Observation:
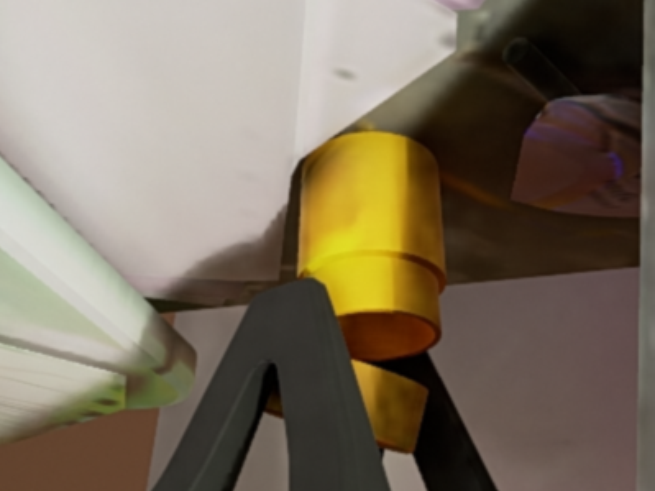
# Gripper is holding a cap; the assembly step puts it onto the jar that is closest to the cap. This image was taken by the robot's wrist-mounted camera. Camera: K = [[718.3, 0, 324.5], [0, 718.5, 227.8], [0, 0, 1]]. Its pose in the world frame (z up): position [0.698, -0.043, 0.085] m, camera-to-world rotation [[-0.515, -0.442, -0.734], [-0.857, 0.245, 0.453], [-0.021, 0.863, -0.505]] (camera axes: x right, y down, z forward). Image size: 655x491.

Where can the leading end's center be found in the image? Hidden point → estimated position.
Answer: x=350, y=370

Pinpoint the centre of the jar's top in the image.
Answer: x=371, y=336

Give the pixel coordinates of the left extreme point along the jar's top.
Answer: x=302, y=336

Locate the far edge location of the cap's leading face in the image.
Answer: x=355, y=380

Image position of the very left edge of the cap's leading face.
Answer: x=274, y=348

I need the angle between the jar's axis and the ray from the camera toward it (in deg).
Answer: 68

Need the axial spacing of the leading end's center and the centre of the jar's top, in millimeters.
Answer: 5

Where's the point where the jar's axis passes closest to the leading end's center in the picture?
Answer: x=372, y=362

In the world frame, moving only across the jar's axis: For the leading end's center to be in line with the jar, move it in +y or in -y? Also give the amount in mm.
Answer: 5 mm -y

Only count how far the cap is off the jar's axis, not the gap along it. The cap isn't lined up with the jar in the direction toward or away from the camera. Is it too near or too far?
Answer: Too far

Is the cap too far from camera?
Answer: Yes

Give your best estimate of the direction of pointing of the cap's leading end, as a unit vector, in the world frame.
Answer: [0.05, -0.33, -0.94]

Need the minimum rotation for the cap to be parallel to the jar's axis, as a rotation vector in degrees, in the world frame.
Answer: [19, 3, 0]

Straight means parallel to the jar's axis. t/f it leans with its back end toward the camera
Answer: false

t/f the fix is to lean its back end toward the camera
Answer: true

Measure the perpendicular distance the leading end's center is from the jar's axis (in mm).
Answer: 5
